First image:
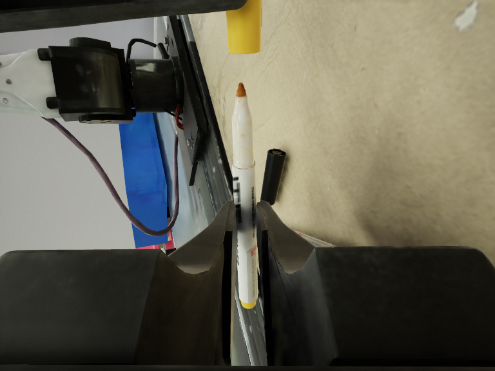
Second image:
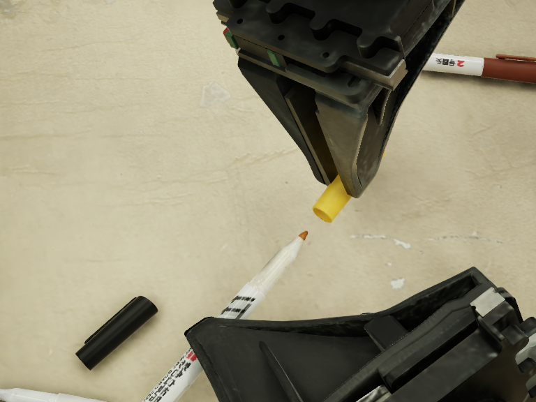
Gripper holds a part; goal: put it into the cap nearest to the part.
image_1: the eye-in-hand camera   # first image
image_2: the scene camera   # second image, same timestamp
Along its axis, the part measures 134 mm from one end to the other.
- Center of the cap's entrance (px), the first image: [244, 51]
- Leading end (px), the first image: [240, 82]
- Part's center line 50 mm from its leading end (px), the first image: [244, 193]
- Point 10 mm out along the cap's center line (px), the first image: [245, 81]
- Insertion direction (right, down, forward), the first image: [-0.03, -0.84, -0.54]
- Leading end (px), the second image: [307, 231]
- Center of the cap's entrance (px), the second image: [321, 215]
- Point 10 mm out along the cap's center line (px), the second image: [308, 232]
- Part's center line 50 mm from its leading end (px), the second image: [231, 319]
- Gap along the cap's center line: 10.3 mm
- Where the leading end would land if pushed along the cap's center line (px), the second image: [321, 213]
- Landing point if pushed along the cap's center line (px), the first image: [239, 51]

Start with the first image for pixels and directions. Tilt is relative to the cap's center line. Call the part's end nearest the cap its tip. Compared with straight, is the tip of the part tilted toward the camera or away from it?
The tip is tilted 4° toward the camera.

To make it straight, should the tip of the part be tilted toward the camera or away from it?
The tip should be tilted 4° away from the camera.

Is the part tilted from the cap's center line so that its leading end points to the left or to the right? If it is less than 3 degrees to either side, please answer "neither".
neither

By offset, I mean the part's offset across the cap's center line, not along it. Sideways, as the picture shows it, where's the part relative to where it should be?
Too far left

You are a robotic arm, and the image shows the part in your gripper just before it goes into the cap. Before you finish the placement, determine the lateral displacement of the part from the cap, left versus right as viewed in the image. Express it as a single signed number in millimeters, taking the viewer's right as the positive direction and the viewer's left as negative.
-1.8 mm

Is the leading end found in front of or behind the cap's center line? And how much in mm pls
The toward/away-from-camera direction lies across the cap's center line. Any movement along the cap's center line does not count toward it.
In front, 0.5 mm

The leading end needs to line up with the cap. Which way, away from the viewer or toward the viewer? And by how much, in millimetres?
Away, 0.5 mm
